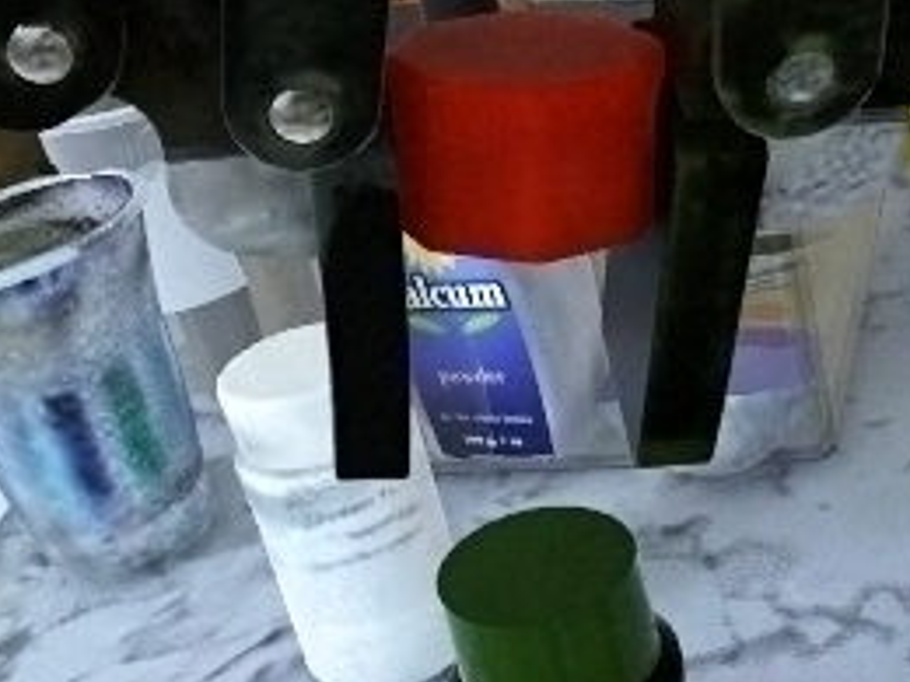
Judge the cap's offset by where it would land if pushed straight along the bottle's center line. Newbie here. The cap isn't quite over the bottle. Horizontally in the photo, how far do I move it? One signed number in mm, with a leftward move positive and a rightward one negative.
+7 mm
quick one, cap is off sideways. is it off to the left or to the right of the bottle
to the right
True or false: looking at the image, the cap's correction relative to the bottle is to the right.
False
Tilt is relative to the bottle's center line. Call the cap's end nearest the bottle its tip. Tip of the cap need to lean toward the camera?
Yes
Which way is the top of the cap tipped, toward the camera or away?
toward
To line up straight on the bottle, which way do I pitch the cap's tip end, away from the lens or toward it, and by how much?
Toward the lens, 3°
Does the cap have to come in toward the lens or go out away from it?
out
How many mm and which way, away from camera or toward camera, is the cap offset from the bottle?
1 mm toward the camera.
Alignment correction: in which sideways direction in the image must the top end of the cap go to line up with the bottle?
Left
